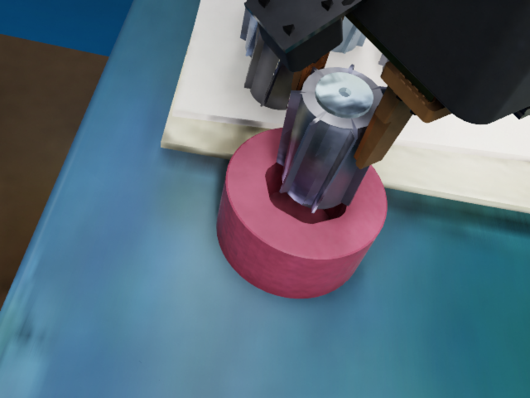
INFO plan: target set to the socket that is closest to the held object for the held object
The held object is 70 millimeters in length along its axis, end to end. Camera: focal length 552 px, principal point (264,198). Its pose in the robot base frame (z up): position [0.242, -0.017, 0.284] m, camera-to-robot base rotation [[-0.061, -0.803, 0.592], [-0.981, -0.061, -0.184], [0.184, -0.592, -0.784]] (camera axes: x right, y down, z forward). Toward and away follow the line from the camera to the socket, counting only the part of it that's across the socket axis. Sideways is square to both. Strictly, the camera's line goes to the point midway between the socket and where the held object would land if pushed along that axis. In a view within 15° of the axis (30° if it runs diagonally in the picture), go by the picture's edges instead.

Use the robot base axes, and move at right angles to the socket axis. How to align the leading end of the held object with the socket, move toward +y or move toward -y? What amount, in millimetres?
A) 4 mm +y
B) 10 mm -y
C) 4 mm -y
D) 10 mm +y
A
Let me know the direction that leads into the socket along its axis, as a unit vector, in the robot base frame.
[0.00, 0.00, -1.00]
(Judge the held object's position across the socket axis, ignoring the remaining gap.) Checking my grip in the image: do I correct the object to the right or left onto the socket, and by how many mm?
Left, 3 mm
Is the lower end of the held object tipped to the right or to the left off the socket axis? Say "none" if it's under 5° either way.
none
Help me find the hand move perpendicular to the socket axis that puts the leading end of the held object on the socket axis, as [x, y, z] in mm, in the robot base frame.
[-3.4, 4.5, 0.0]
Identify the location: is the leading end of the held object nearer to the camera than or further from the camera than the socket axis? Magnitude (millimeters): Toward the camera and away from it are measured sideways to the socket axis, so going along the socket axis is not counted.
Further, 5 mm
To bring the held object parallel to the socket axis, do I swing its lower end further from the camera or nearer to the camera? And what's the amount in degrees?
Nearer, 4°
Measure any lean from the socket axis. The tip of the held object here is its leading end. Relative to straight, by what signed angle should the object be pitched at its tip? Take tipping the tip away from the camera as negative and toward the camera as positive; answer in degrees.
+4°
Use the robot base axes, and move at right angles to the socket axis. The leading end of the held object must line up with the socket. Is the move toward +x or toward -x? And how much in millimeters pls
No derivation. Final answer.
-x, 3 mm
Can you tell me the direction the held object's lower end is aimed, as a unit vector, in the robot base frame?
[0.05, -0.07, -1.00]
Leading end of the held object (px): (316,180)
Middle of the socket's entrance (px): (308,186)
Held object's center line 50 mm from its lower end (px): (335,121)
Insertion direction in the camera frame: [-0.18, 0.59, 0.78]
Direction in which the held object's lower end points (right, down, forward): [-0.12, 0.56, 0.82]
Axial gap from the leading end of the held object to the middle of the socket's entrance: 3 mm
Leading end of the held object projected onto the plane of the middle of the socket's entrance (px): (315,182)
